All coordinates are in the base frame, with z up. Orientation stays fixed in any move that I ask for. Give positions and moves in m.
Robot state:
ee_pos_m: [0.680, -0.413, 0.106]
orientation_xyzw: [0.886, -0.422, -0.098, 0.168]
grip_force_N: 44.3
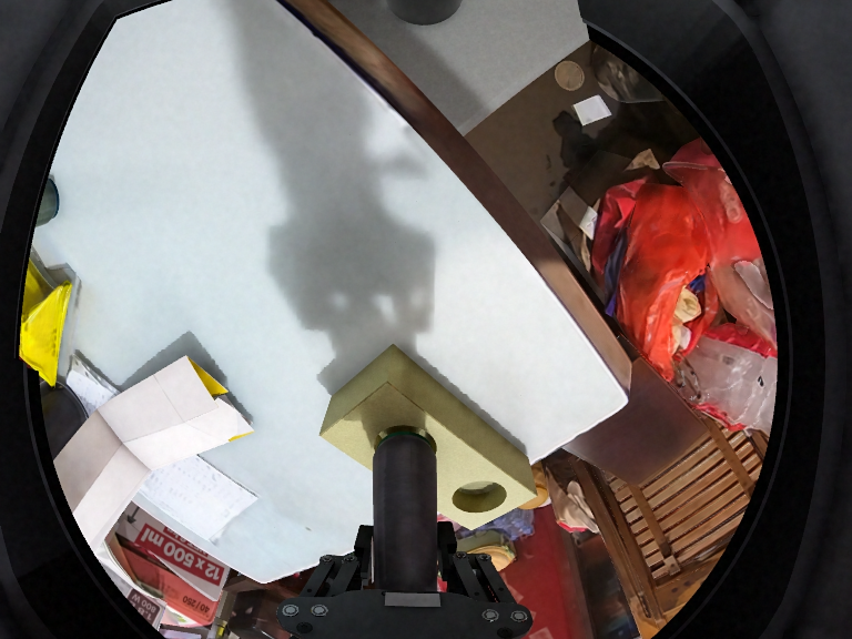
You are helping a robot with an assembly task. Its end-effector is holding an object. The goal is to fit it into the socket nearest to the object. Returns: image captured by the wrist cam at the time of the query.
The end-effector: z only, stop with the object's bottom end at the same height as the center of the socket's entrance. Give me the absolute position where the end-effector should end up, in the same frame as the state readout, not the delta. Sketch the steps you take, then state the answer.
Now at [0.680, -0.413, 0.106]
Move by [0.000, 0.000, -0.003]
x: 0.680 + 0.000 = 0.680
y: -0.413 + 0.000 = -0.413
z: 0.106 - 0.003 = 0.103
Answer: [0.680, -0.413, 0.103]

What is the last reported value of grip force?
44.3 N

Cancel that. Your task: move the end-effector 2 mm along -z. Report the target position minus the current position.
[0.000, 0.000, -0.002]
